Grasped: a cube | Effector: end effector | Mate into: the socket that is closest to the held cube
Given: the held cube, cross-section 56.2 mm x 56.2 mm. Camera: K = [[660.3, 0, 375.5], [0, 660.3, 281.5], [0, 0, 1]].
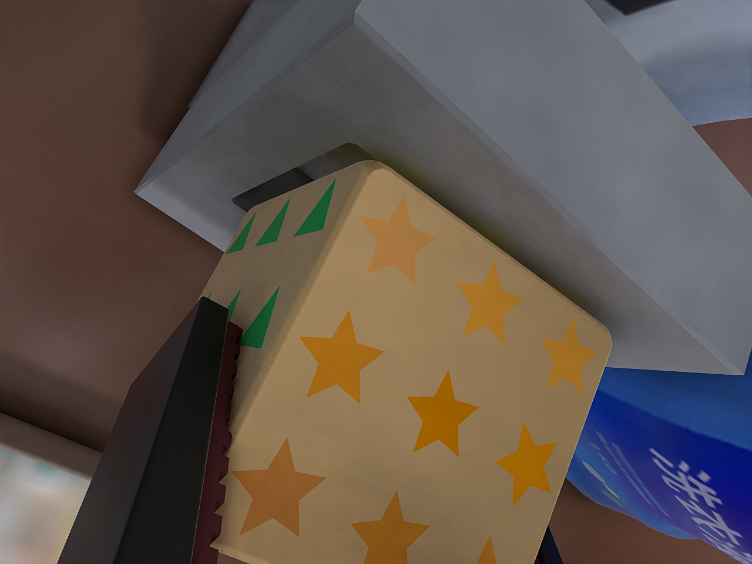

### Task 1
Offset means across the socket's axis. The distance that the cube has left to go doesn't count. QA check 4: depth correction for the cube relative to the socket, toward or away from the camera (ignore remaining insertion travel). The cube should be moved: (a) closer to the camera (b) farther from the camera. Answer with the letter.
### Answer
b
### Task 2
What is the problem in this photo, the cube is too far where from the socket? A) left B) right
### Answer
B
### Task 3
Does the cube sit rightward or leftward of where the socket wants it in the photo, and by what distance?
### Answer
Rightward, 6.0 mm
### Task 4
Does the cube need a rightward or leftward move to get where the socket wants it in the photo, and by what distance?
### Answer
Leftward, 6.0 mm
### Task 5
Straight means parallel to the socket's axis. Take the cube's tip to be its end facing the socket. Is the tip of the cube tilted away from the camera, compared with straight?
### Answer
No
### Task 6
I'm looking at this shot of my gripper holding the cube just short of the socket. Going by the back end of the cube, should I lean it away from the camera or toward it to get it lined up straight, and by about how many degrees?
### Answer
Toward the camera, 3.6°
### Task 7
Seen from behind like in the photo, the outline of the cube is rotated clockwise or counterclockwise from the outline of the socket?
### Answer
counterclockwise
